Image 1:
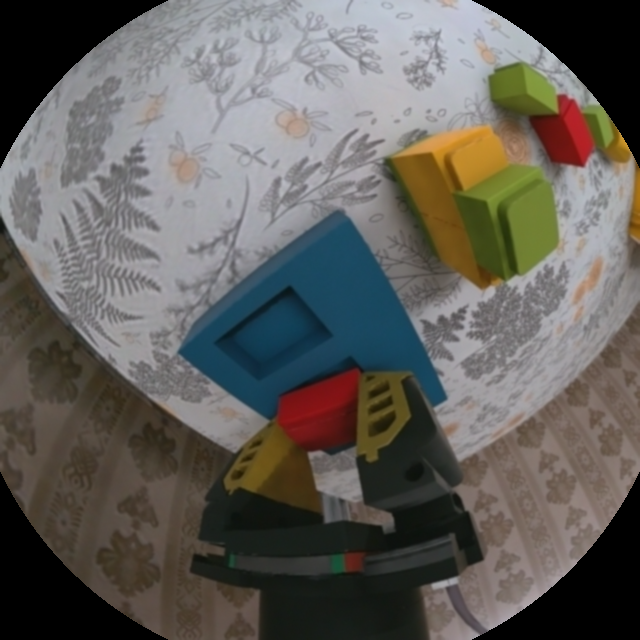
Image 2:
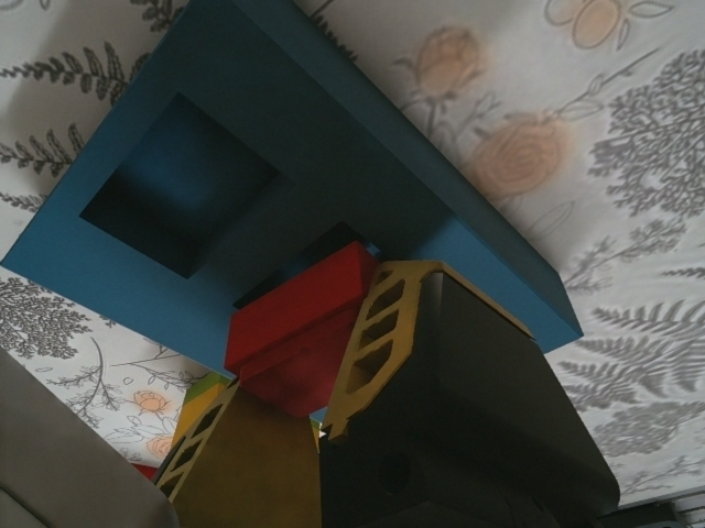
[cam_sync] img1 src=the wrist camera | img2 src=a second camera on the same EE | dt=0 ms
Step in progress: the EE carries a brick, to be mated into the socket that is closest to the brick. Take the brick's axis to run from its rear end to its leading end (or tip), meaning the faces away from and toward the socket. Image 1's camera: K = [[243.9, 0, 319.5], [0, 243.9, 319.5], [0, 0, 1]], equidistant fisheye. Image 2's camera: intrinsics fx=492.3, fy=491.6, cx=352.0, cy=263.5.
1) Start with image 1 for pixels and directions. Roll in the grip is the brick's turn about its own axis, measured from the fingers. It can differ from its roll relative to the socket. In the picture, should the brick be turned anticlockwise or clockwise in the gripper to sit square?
anticlockwise
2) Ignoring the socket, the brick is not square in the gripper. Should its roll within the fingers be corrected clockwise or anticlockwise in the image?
Anticlockwise
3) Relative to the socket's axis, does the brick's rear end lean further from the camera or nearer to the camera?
Nearer
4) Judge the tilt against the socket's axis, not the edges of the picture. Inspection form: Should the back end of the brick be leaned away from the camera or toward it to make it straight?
The back end should be leaned 2° away from the camera.
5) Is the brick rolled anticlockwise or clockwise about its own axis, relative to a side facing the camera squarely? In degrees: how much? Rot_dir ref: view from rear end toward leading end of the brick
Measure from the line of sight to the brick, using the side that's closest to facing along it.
Anticlockwise, 23°
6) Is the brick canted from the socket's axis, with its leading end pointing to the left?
No
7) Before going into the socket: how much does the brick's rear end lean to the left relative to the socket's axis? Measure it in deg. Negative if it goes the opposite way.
4
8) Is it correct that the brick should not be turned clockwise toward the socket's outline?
Yes
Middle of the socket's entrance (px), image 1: [329, 392]
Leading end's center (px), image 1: [329, 399]
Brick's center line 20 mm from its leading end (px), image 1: [331, 428]
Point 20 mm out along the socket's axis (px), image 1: [333, 419]
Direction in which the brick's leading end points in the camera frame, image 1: [-0.02, -0.52, 0.85]
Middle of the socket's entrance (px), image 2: [324, 294]
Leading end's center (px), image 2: [324, 307]
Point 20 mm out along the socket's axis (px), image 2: [320, 346]
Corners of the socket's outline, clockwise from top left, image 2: [231, 305], [341, 220], [421, 283], [310, 351]
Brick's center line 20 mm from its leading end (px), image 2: [326, 362]
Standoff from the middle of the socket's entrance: 5 mm
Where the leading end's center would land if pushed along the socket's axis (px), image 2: [325, 293]
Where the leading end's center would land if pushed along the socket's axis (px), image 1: [328, 392]
